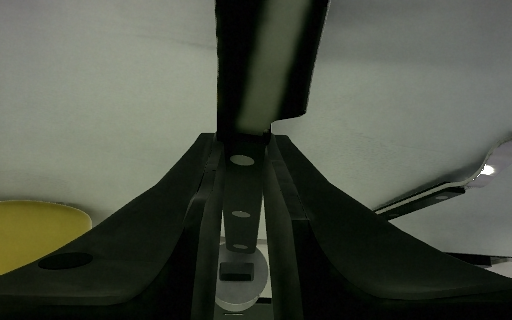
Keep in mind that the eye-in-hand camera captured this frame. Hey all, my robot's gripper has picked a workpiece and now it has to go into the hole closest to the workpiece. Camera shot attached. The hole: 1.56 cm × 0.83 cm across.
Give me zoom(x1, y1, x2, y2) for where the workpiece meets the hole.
zoom(180, 190, 290, 300)
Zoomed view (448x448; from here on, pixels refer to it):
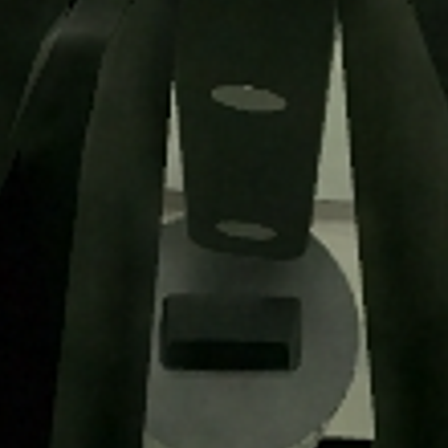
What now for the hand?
Swing the workpiece's back end 3 degrees down in the image, pivoting on its leading end. Turn it 7 degrees counterclockwise, as seen from its back end. Shift the workpiece 1.9 mm left and 10.6 mm down in the image. Then guide it straight in.
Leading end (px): (249, 234)
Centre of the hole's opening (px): (231, 332)
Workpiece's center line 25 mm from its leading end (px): (252, 173)
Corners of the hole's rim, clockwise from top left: (161, 293), (303, 295), (302, 372), (158, 370)
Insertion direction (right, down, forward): [-0.05, 0.35, 0.94]
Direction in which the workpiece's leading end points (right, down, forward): [-0.04, 0.40, 0.91]
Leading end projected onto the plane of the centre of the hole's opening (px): (249, 236)
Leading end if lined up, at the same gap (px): (231, 331)
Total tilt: 3 degrees
